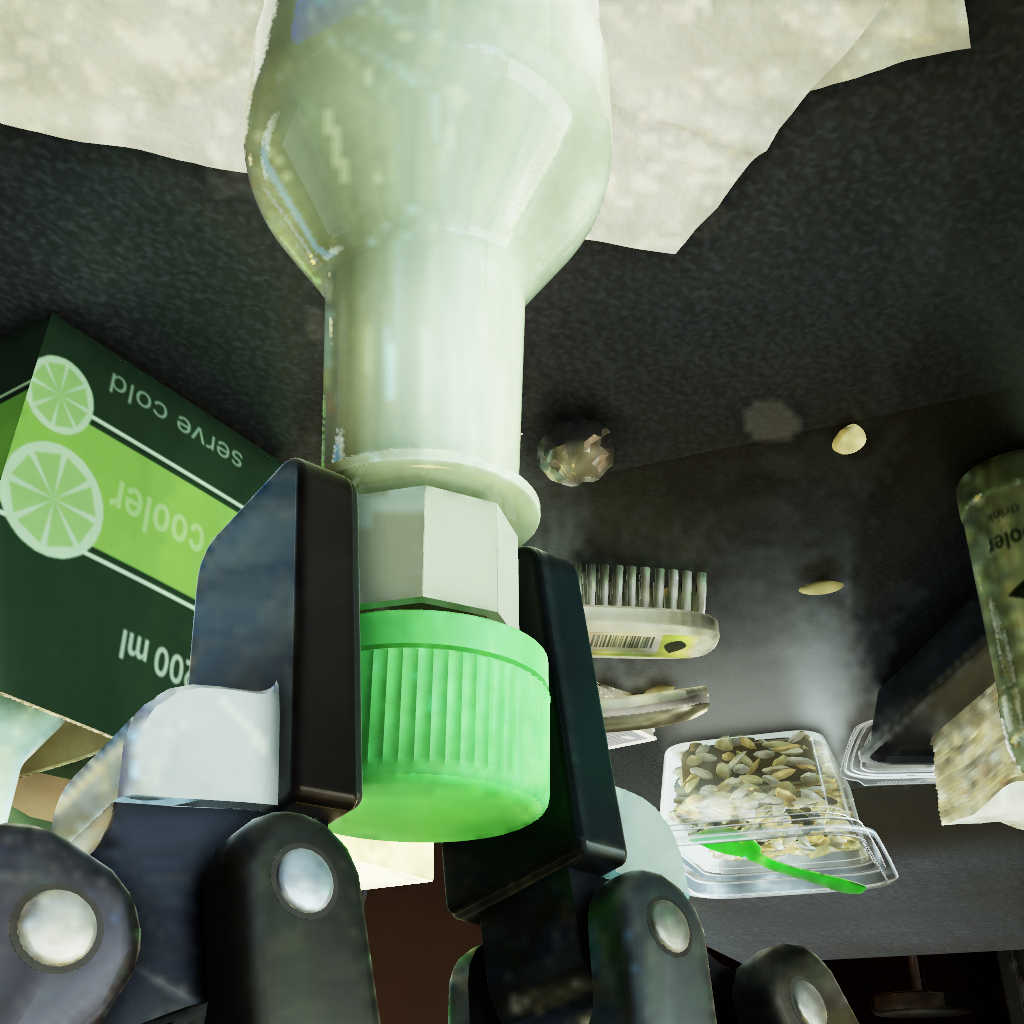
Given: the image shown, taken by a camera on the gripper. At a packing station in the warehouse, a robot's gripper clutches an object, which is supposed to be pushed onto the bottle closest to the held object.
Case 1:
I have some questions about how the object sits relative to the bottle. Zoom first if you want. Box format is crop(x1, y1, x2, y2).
crop(170, 520, 600, 950)
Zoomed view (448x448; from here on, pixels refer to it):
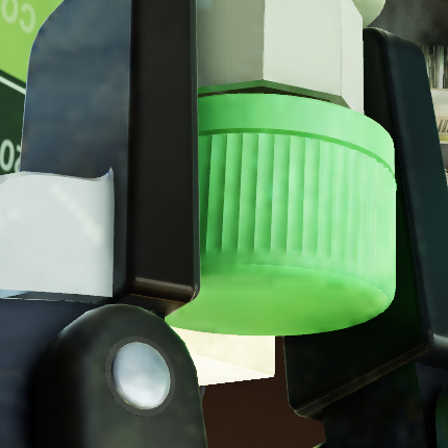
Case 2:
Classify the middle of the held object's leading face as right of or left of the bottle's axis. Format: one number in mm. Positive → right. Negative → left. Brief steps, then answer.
Leading end at (260, 146), bottle at (257, 123)
Gap along the axis ≈ 2.2 mm
Pushed straight on, it lands at (261, 125)
Its miss has a component of 4.1 px right
Scale that way ≈ 10.14 px/mm
Offset = 4.1 / 10.14 = 0.4 mm
So: 0.4
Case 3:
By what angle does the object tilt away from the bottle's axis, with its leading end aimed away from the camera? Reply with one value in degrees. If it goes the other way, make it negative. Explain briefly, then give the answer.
If it were straight, the object would be seen about 69° from end-on
It's seen about 69° from end-on
Its back end leans 69 - 69 = 0°
So: 0
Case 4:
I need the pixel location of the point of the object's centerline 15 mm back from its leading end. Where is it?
(254, 298)
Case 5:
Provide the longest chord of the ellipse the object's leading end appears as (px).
267 px
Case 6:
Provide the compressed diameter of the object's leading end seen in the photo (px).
98 px
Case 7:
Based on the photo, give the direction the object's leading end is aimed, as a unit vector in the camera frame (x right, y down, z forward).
[0.00, -0.88, 0.48]
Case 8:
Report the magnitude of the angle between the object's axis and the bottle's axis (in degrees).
1°
